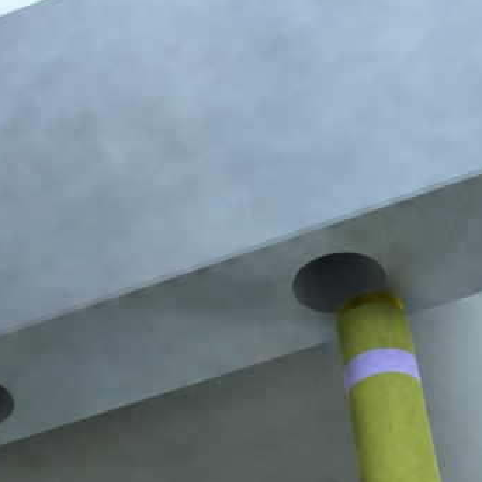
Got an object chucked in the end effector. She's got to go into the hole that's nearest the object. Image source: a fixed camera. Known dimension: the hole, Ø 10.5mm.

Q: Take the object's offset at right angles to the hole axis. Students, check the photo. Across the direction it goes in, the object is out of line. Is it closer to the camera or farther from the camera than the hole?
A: Farther

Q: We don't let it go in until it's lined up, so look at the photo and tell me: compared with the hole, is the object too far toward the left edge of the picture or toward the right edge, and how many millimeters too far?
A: Toward the right edge, 3 mm

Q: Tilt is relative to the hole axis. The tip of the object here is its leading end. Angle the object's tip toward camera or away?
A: away

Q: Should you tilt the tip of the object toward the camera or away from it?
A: away
